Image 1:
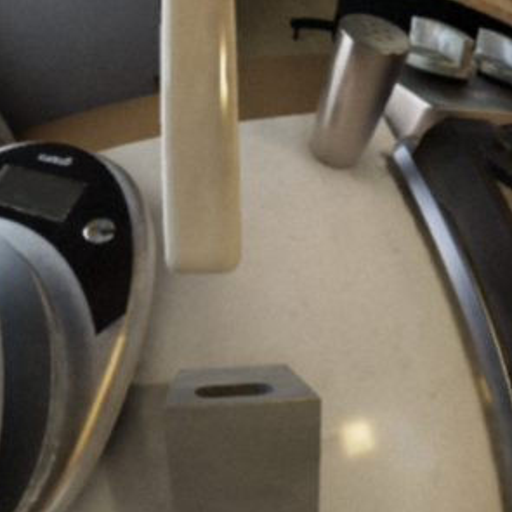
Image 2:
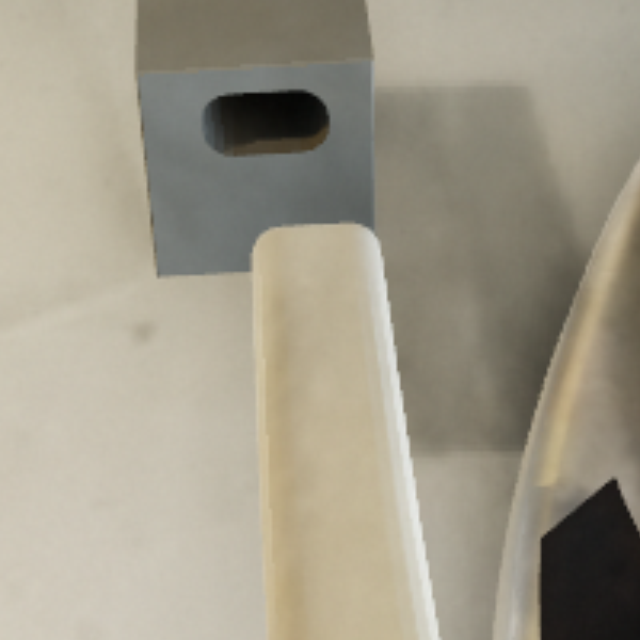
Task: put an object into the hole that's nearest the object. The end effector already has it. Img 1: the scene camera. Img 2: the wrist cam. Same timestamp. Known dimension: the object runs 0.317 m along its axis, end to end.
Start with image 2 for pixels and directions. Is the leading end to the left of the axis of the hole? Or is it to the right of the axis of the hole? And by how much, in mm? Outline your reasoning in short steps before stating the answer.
Leading end at x=314, y=244, hole at x=265, y=123
Gap along the axis ≈ 23.9 mm
Pushed straight in, it lands at x=303, y=121
Its miss has a component of 38.4 px right
Scale that way ≈ 7.87 px/mm
Offset = 38.4 / 7.87 = 4.9 mm
Answer: 4.9 mm right

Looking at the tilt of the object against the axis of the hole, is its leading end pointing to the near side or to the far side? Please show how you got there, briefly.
Leading end at x=314, y=244
50 mm back along its center line: x=340, y=508
If it were straight, that would be at x=344, y=574
The difference has a component of 59.5 px to the near side
At about 6.7 px/mm, that's 59.5 / 6.7 = 8.9 mm
Its tail end leans asin(8.9 / 50) = 10° that way, so its leading end points to the far side
Answer: far side
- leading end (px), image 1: x=204, y=274
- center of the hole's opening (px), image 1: x=234, y=390
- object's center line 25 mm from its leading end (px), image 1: x=199, y=149
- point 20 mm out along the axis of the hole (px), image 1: x=229, y=292
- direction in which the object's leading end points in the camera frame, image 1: [0.03, 0.97, 0.25]
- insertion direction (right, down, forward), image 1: [0.05, 1.00, 0.07]
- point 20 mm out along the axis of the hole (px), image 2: x=272, y=225
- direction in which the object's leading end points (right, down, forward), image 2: [-0.01, -0.50, 0.86]
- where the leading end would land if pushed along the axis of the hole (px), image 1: x=210, y=391
